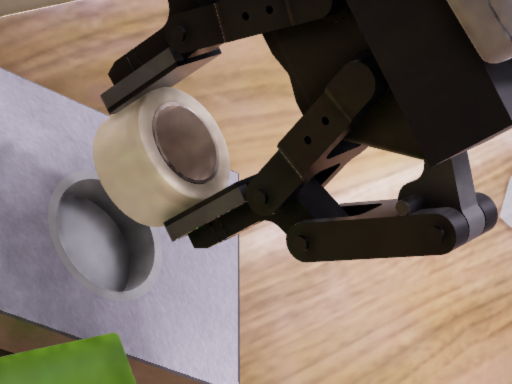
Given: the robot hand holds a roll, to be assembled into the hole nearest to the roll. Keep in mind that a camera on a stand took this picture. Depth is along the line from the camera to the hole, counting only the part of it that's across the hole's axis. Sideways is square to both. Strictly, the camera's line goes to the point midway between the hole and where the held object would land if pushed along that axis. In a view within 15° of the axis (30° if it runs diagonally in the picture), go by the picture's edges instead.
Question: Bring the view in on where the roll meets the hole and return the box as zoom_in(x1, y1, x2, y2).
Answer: zoom_in(0, 70, 290, 360)
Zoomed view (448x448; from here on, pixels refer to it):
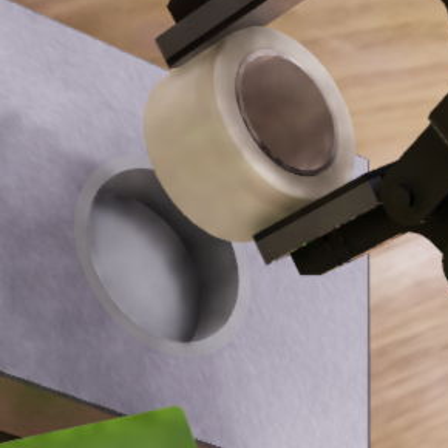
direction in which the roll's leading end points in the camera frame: [-0.71, 0.40, 0.58]
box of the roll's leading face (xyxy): [141, 72, 282, 243]
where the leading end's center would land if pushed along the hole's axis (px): [135, 208]
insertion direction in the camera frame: [-0.66, 0.39, 0.64]
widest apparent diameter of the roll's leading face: 188 px
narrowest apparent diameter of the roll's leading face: 118 px
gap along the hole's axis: 28 mm
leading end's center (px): [213, 157]
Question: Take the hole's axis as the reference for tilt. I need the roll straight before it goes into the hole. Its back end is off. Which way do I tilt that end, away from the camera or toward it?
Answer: Toward the camera.
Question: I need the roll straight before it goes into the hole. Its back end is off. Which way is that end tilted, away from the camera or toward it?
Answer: Away from the camera.
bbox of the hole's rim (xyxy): [87, 168, 238, 342]
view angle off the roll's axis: 51°
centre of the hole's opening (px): [164, 254]
